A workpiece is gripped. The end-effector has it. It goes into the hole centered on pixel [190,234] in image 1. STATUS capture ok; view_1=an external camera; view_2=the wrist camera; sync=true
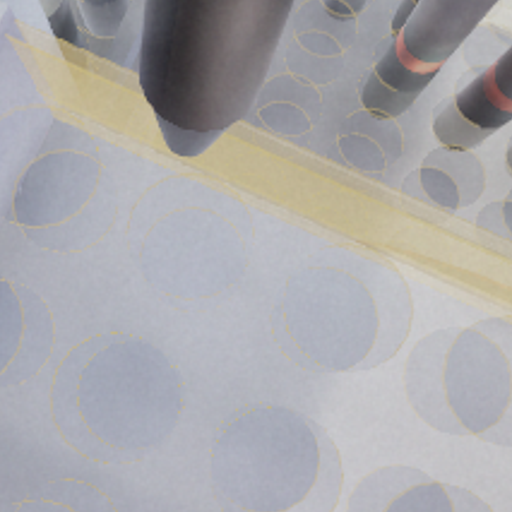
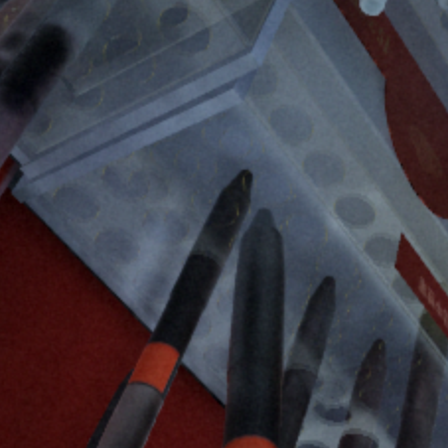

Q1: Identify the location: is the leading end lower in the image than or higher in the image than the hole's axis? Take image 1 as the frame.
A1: Higher
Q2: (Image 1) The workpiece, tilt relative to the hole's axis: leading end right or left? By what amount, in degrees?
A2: 5° left
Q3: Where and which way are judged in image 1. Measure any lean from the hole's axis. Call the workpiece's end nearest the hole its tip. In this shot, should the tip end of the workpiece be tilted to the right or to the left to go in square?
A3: It should be tilted to the right.
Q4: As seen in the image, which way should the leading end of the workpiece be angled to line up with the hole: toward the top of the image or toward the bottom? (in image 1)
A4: top
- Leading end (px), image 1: (186, 141)
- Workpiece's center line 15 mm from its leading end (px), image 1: (202, 65)
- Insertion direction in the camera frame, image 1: [-0.01, 0.24, 0.97]
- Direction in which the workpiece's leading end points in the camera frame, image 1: [-0.10, 0.45, 0.89]
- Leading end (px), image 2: (263, 212)
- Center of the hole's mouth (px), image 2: (266, 188)
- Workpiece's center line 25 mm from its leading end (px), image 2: (260, 274)
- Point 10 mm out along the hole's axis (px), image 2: (257, 213)
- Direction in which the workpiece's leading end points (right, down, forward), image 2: [-0.04, -0.55, 0.84]
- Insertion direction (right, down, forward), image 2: [0.17, -0.65, 0.74]
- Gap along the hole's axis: 0.0155 m
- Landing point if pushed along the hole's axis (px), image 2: (277, 172)
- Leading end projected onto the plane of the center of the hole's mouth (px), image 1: (186, 170)
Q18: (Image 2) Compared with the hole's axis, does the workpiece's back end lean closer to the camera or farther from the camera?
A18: Closer
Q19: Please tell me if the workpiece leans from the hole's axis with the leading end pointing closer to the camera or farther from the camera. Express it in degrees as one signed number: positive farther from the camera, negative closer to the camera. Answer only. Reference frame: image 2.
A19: 11
